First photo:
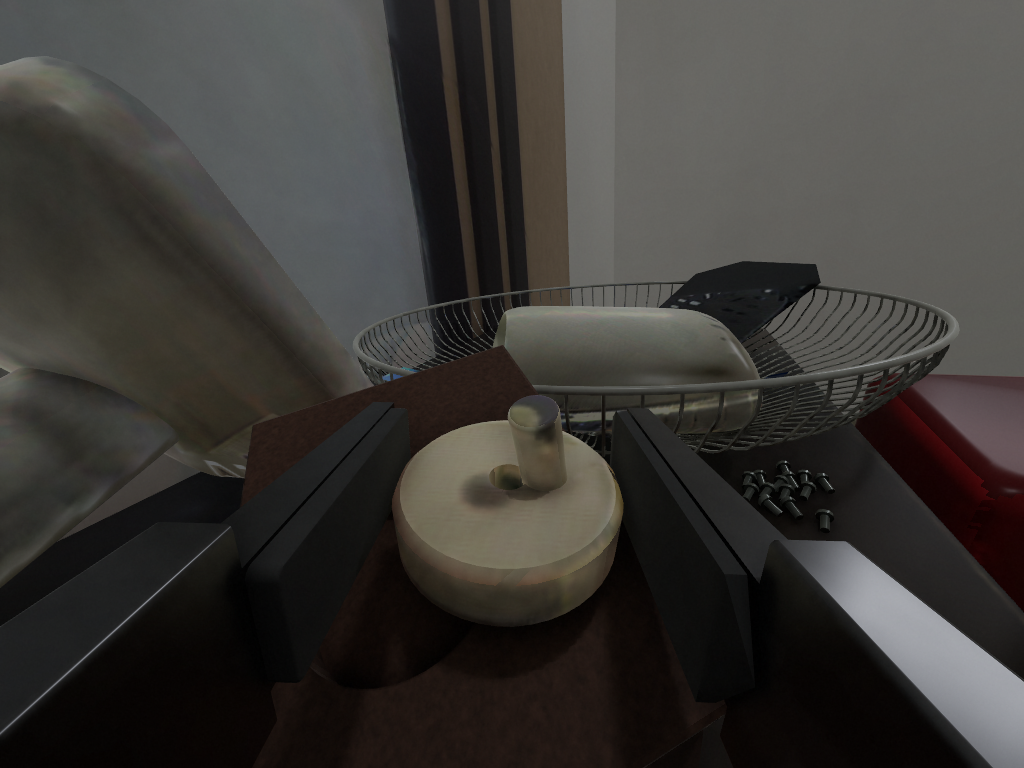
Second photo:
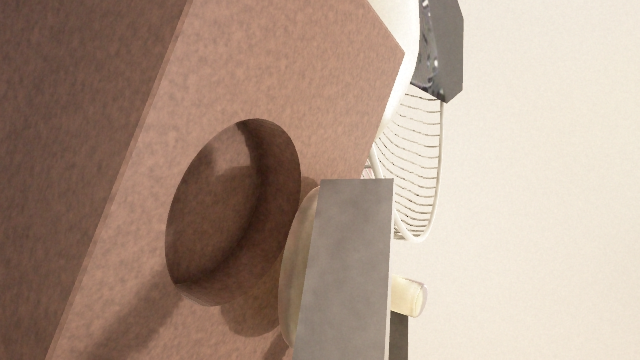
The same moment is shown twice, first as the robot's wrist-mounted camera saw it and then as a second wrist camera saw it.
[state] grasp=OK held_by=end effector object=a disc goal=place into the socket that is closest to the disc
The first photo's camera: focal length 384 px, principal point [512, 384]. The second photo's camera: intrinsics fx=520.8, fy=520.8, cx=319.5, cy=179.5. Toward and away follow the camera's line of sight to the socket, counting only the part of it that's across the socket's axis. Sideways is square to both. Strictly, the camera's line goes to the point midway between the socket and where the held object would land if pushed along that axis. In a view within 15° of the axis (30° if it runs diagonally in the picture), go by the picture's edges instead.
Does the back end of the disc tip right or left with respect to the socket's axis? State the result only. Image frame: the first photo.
right

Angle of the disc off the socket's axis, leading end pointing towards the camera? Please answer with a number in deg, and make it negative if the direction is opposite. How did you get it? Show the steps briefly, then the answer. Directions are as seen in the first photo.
Leading end at [507, 525]
20 mm back along its center line: [508, 441]
If it were straight, that would be at [495, 462]
The difference has a component of 16.6 px away from the camera
At about 4.83 px/mm, that's 16.6 / 4.83 = 3.4 mm
Its back end leans asin(3.4 / 20) = 10° that way, so its leading end points towards the camera
So: 10
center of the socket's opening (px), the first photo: [395, 561]
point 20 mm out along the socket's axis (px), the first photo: [361, 509]
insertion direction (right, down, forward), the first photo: [0.09, 0.75, 0.66]
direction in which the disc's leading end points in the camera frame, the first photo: [-0.01, 0.89, 0.45]
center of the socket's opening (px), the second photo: [242, 214]
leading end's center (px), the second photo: [310, 265]
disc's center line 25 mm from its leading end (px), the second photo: [411, 283]
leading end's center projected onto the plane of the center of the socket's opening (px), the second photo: [287, 255]
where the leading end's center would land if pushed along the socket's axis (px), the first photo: [511, 543]
